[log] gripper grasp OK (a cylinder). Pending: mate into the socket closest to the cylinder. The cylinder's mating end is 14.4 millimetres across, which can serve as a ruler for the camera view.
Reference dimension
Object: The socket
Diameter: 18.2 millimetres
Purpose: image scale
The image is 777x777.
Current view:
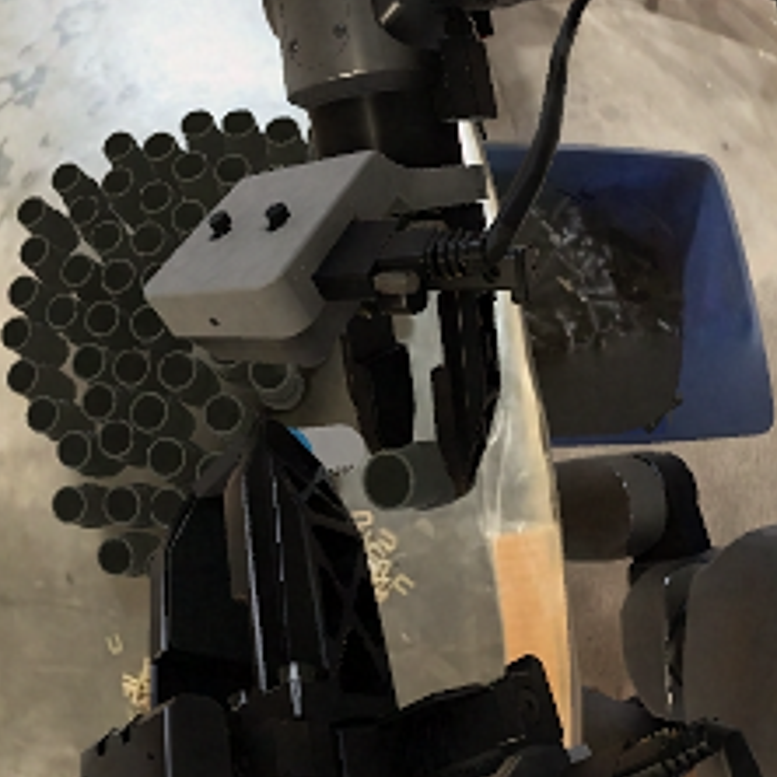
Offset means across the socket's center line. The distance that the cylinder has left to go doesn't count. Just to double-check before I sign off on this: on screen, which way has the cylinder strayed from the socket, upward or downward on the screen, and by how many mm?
Upward, 12.3 mm
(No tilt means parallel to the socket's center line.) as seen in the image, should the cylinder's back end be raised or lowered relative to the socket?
it should be raised.
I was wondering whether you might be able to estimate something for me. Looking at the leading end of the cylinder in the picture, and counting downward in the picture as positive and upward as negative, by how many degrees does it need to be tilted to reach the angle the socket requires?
+2.5°
